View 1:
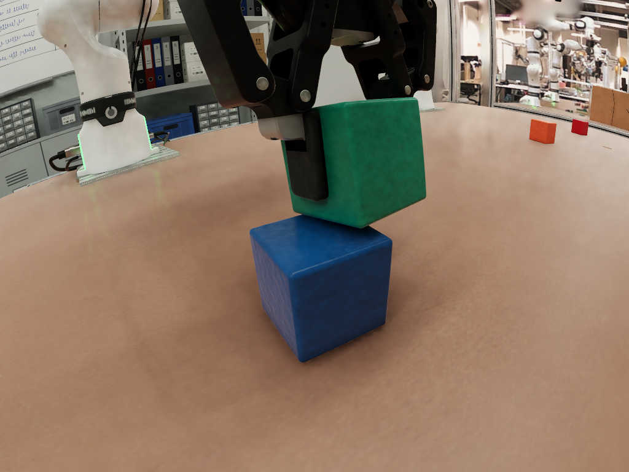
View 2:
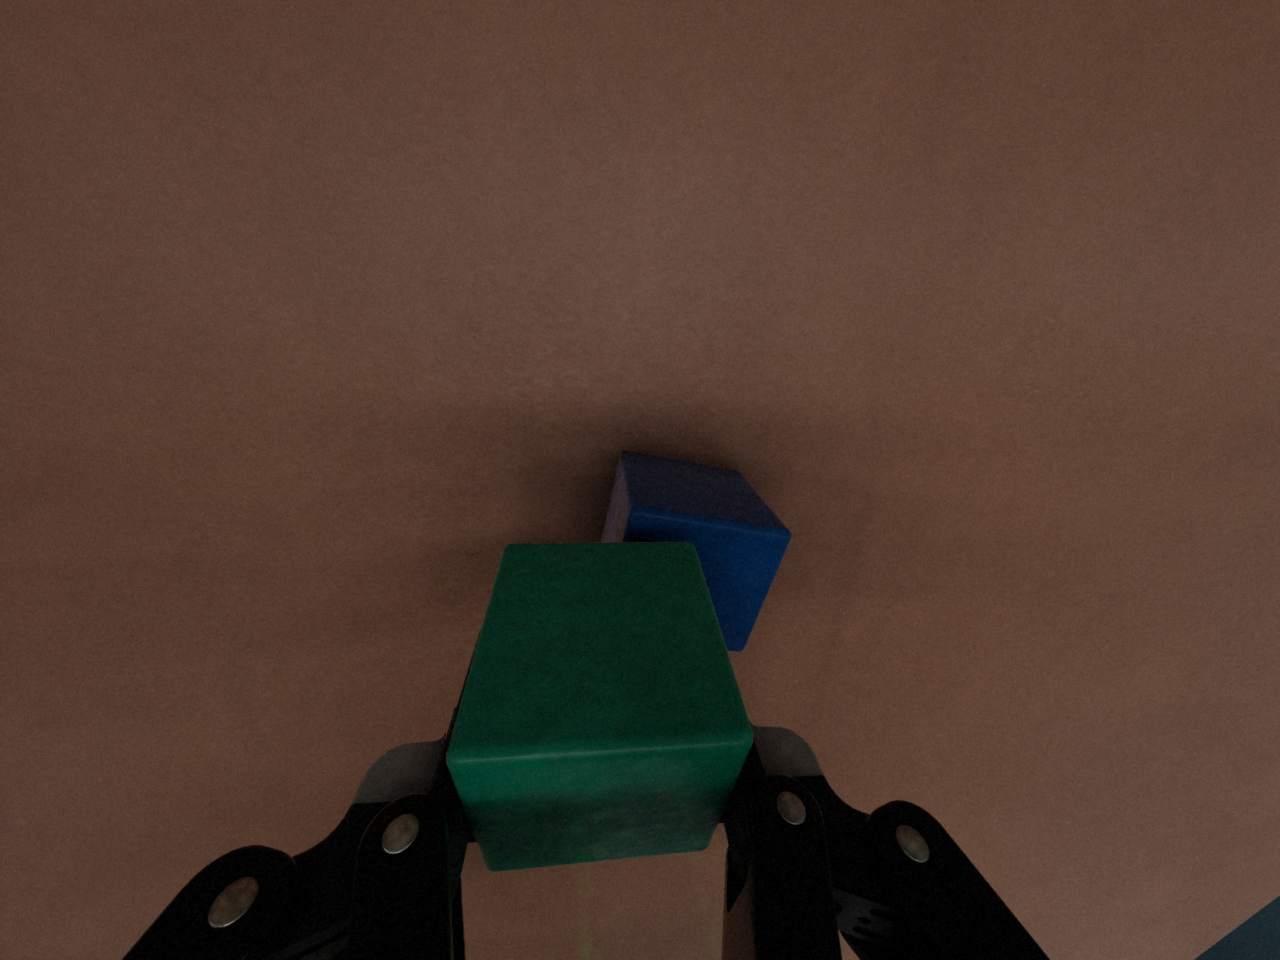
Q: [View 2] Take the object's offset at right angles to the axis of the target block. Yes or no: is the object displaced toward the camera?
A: Yes

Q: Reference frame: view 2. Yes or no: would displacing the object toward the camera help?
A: No

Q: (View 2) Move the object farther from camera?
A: Yes

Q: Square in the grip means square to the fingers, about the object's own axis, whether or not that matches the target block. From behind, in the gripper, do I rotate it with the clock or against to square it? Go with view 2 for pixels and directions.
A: with

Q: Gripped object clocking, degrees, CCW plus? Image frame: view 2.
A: +2.5°

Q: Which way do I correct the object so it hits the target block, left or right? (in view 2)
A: right

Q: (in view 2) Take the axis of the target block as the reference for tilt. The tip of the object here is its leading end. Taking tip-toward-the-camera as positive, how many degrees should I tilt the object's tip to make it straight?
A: -8.5 degrees

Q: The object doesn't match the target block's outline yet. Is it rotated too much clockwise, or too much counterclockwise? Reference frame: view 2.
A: It's rotated too much counterclockwise.

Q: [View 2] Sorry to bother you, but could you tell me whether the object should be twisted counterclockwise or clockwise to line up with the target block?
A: Clockwise

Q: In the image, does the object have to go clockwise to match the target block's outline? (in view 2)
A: Yes.
